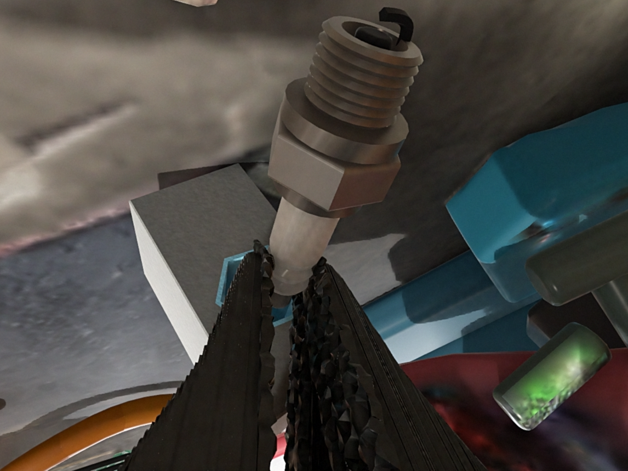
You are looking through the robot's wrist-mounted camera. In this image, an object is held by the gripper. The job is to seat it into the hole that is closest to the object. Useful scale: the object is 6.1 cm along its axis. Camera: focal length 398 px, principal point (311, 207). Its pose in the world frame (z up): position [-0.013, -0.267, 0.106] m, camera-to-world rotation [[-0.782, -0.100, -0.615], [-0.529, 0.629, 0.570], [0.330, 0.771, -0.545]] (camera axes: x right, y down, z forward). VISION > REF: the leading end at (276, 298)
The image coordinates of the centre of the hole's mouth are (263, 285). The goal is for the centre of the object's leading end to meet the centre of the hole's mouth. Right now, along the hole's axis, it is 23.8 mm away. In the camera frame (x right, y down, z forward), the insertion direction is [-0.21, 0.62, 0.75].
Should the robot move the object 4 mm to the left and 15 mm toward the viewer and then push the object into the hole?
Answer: No. That move goes the wrong way. Swing the object's tail end 2 degrees to the left and 10 degrees toward the viewer, pivoting on its leading end. Shift the object 4 mm to the left and 15 mm away from the viewer. Then slide it straight in.
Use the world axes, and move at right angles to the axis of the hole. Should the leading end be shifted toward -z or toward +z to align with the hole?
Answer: -z
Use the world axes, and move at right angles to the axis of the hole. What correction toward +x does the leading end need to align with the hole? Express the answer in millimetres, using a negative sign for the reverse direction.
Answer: -4
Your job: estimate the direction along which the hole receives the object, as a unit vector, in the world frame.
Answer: [-0.36, 0.93, 0.00]
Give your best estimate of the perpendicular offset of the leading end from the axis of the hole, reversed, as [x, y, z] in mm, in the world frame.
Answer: [-3.6, -1.4, -15.1]
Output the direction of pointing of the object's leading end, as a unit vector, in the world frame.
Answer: [-0.24, 0.96, 0.14]
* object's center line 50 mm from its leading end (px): (356, 86)
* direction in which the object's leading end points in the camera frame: [-0.28, 0.73, 0.62]
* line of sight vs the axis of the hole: 29 degrees
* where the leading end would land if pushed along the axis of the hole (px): (263, 339)
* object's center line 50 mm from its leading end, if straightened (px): (335, 114)
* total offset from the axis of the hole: 16 mm
